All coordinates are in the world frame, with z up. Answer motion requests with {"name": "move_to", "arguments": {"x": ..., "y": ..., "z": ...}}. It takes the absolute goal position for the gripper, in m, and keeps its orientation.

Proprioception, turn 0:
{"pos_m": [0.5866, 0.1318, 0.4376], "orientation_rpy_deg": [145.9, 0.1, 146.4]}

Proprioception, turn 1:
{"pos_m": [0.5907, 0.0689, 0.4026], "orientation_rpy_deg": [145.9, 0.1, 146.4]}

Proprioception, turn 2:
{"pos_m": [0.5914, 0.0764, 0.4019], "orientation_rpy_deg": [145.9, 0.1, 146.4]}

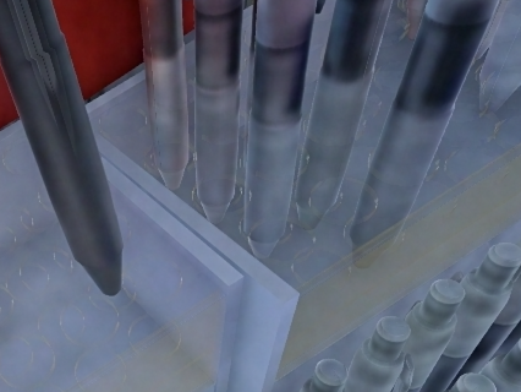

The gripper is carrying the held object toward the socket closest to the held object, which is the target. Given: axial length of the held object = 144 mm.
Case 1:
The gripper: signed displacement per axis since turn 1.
[0.0007, 0.0075, -0.0007]

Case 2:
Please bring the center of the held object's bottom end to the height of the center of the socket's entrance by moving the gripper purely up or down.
{"name": "move_to", "arguments": {"x": 0.5914, "y": 0.0764, "z": 0.3915}}

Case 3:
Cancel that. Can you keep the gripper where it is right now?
{"name": "move_to", "arguments": {"x": 0.5914, "y": 0.0764, "z": 0.4019}}
